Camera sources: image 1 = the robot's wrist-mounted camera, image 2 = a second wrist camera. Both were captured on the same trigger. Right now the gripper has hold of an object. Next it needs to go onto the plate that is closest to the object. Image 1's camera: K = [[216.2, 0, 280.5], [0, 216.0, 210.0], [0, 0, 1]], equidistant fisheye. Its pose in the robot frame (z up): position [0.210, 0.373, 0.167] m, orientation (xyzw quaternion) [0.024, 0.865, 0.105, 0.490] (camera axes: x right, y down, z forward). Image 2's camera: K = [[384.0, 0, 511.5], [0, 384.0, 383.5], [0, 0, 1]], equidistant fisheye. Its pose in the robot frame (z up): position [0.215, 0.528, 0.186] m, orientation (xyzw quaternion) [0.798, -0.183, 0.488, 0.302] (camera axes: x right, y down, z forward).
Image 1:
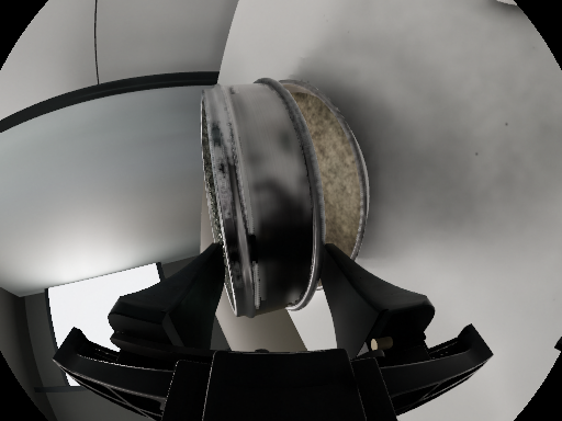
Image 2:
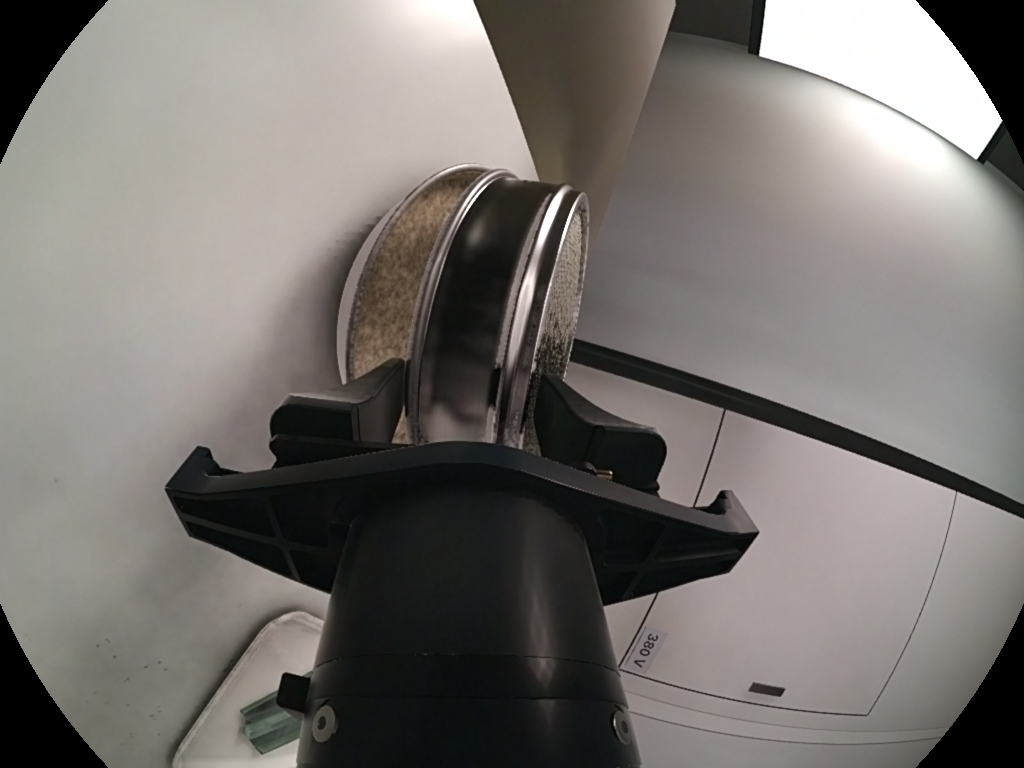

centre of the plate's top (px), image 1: [276, 189]
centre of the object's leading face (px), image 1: [264, 196]
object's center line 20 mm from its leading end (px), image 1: [242, 199]
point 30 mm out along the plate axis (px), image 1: [249, 194]
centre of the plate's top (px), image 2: [467, 324]
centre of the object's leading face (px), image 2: [485, 336]
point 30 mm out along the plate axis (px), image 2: [505, 335]
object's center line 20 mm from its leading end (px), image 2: [514, 342]
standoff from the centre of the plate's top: 21 mm
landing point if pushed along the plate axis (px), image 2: [457, 328]
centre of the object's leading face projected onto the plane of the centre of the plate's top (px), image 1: [283, 192]

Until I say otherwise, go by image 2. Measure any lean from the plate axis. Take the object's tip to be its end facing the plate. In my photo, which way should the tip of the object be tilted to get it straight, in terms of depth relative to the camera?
Away from the camera

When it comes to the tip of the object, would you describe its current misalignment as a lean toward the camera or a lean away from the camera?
Toward

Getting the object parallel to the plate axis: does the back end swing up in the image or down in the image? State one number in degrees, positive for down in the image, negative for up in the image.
5

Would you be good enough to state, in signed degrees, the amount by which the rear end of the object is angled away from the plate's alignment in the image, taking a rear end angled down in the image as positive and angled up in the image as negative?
-5°

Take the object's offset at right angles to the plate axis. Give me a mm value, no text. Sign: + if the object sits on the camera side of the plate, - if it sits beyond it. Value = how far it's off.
11

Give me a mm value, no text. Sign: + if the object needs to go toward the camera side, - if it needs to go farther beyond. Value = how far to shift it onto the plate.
-11

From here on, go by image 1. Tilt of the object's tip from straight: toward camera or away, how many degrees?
Toward, 10°
